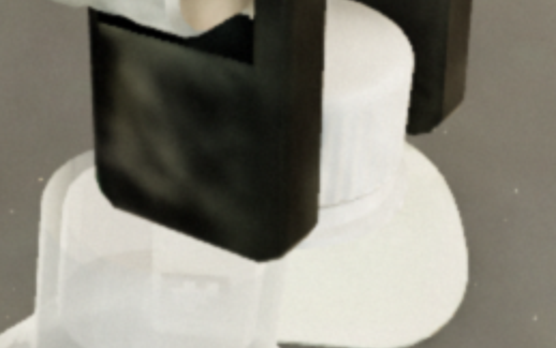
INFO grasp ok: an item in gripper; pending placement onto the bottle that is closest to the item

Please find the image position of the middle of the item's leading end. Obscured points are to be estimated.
[273, 177]
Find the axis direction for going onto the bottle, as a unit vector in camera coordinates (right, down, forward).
[-0.02, 0.83, 0.55]
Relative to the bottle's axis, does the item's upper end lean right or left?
left
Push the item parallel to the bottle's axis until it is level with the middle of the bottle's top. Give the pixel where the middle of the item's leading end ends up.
[267, 213]
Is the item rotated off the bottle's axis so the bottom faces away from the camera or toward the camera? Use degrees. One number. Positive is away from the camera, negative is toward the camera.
-2
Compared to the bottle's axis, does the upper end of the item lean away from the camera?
yes
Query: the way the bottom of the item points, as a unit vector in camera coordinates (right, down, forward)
[0.03, 0.86, 0.51]
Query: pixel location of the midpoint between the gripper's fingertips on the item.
[281, 161]
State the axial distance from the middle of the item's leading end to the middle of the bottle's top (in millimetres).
5 mm
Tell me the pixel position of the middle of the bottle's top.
[167, 211]
